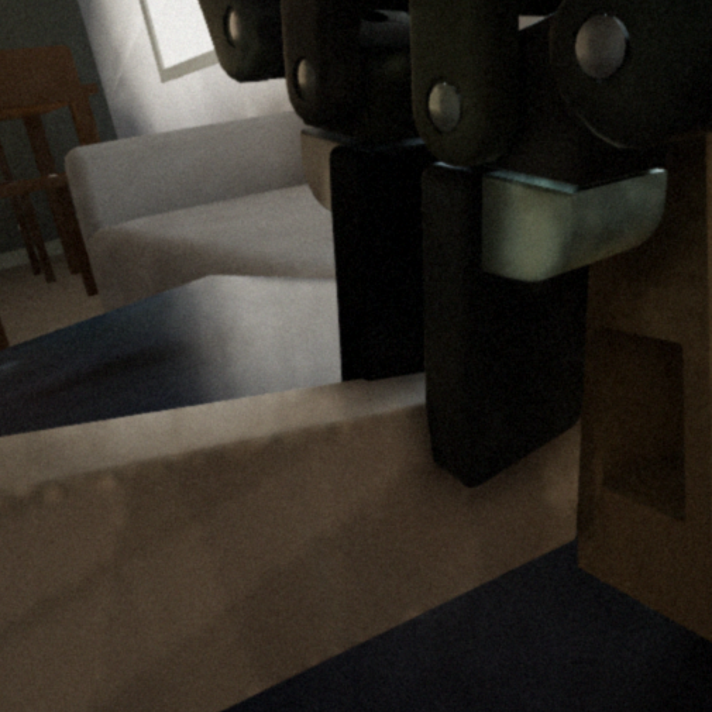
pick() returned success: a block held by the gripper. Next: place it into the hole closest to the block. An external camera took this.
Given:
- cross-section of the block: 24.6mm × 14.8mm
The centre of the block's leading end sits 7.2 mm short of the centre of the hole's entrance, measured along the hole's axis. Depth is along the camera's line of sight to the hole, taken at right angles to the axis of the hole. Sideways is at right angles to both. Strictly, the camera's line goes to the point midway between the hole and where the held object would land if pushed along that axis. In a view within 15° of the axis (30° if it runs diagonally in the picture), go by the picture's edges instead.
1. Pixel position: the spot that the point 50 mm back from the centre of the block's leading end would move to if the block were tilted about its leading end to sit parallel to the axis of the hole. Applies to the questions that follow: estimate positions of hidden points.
(200, 575)
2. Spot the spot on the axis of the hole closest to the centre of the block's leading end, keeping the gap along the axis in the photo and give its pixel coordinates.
(608, 433)
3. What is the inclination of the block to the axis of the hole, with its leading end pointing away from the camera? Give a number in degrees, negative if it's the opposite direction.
+6.6
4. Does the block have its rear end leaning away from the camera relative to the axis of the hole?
No
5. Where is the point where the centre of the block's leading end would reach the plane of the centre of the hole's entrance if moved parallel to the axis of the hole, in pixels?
(576, 429)
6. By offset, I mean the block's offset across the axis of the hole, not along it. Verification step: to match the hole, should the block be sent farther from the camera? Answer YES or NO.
NO
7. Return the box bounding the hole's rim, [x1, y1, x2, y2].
[599, 326, 685, 523]
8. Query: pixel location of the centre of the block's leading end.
(544, 441)
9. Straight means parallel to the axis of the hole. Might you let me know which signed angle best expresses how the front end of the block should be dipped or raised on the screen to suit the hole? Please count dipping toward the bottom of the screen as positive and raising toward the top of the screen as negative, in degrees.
-2.7°
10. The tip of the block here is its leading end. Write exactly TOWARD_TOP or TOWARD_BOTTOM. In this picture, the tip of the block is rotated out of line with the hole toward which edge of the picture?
TOWARD_BOTTOM
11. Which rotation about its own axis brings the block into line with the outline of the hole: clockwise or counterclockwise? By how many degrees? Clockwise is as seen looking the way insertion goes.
Counterclockwise, 0.3 degrees
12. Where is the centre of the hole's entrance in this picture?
(640, 419)
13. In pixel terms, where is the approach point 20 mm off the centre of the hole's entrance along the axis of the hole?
(541, 460)
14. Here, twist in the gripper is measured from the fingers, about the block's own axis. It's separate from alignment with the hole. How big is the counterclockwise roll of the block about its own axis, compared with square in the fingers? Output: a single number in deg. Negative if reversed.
+10.0
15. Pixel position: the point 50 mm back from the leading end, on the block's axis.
(214, 543)
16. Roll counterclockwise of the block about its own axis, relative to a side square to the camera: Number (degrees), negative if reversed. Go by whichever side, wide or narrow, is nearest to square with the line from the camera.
-26.1
